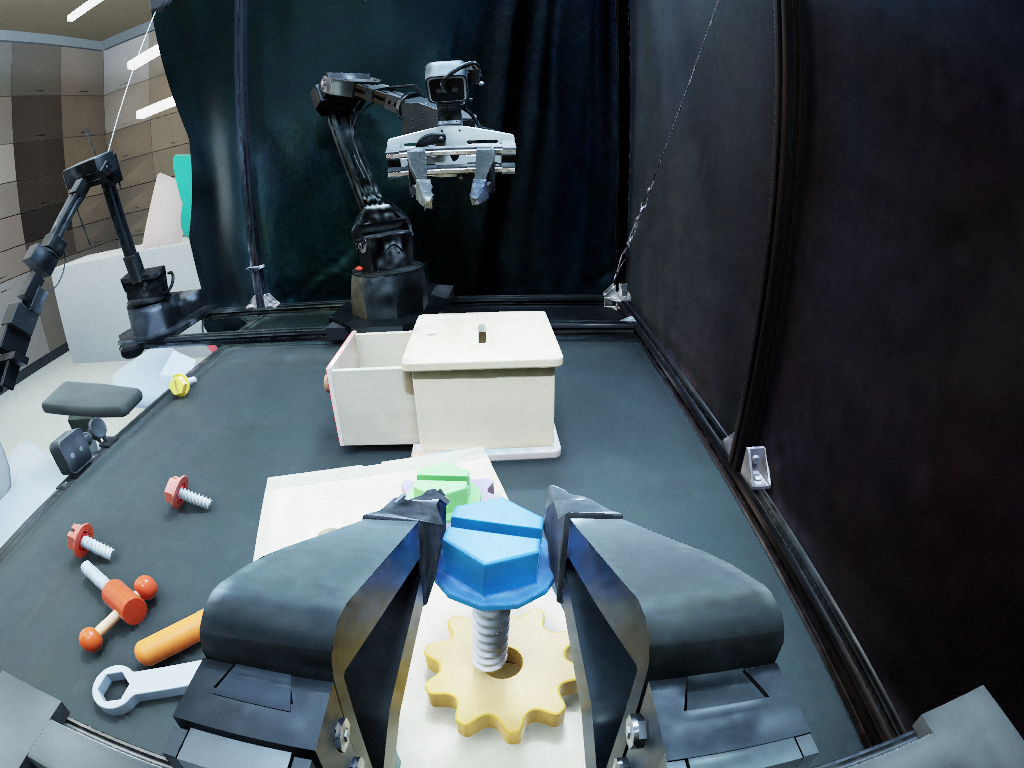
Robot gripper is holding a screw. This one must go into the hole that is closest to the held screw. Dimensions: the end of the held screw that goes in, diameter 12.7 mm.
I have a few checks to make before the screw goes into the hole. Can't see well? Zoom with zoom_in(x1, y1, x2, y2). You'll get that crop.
zoom_in(420, 570, 570, 720)
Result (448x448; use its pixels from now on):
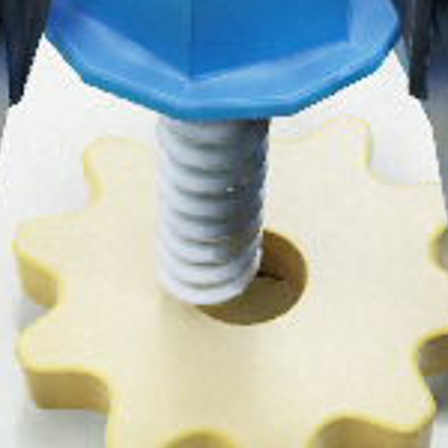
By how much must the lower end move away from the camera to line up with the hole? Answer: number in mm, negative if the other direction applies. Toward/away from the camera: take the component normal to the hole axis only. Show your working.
Lower end at (207, 269), hole at (245, 274)
Gap along the axis ≈ 0.9 mm
Pushed straight in, it lands at (207, 273)
Its miss has a component of 3.5 px away from the camera
Scale that way ≈ 7.18 px/mm
Offset = 3.5 / 7.18 = 0.5 mm
=> -0.5
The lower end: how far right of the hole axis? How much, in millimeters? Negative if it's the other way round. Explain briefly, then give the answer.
Lower end at (207, 269), hole at (245, 274)
Gap along the axis ≈ 0.9 mm
Pushed straight in, it lands at (207, 273)
Its miss has a component of 37.4 px left
Scale that way ≈ 9.08 px/mm
Offset = 37.4 / 9.08 = 4.1 mm
=> -4.1
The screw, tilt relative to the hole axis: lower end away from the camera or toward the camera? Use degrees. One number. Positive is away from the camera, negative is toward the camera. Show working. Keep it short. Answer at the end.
If it were straight, the screw would be seen about 34° from end-on
It's seen about 35° from end-on
Its upper end leans 35 - 34 = 1° away from the camera, so its lower end points toward the camera
=> -1
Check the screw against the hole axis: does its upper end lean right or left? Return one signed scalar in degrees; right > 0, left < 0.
3
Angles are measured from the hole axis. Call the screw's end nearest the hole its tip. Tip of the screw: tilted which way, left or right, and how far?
3° to the left
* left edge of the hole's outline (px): (183, 277)
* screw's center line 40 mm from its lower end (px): (216, 25)
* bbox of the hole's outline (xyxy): [183, 227, 306, 324]
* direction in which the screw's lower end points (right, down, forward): [-0.05, 0.91, 0.40]
